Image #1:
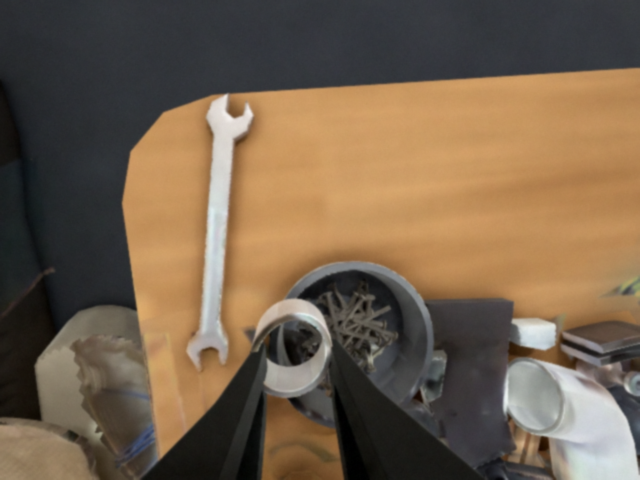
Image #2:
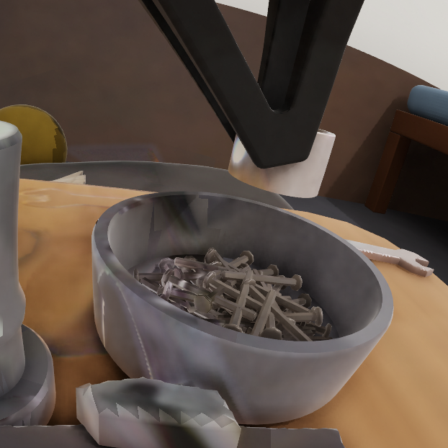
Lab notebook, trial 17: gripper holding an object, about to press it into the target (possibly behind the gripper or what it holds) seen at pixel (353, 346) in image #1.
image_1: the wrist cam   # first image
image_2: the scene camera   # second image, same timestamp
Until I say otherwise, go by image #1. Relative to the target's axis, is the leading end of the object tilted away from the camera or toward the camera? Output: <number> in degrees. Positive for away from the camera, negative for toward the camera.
-1
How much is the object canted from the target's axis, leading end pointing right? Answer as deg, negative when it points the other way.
1
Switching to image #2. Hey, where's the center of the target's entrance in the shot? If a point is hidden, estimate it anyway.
[250, 247]
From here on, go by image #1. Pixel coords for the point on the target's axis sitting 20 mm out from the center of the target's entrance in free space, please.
[366, 368]
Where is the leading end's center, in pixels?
[291, 334]
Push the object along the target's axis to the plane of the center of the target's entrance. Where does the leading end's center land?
[291, 325]
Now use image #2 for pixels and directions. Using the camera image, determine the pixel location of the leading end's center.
[273, 180]
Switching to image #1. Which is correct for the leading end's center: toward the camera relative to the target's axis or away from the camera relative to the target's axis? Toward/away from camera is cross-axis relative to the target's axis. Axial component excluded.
Toward
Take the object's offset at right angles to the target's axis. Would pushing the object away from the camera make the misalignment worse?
No
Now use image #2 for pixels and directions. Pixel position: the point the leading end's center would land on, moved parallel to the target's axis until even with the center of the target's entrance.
[264, 211]
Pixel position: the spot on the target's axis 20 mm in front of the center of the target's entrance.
[272, 171]
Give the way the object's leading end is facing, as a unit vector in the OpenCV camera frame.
[-0.20, 0.88, 0.43]
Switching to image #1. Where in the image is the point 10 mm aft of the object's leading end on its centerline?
[291, 344]
